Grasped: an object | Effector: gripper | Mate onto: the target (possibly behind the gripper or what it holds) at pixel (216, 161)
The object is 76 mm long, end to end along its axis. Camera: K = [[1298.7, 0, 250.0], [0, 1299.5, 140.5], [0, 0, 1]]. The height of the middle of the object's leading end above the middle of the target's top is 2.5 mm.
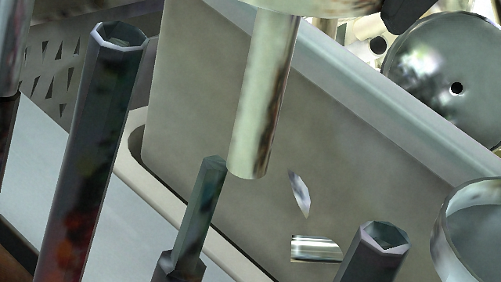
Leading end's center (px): [246, 167]
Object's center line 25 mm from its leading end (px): [261, 95]
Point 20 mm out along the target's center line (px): [232, 107]
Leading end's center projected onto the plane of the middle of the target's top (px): [244, 174]

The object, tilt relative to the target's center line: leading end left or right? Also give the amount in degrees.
5 degrees right

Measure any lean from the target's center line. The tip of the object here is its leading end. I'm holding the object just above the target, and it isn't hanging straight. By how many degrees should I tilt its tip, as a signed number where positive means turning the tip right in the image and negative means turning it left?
-5°

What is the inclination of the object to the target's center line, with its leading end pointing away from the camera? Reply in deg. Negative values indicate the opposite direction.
-1

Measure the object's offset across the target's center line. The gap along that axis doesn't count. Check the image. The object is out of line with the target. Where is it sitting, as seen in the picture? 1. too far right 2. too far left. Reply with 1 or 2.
1

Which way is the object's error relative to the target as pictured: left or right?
Right

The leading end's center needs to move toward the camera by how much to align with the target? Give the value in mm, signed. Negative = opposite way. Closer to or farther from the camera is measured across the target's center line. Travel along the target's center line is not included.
-2

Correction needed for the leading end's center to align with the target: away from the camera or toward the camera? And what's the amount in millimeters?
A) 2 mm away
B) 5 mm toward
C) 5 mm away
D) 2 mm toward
A
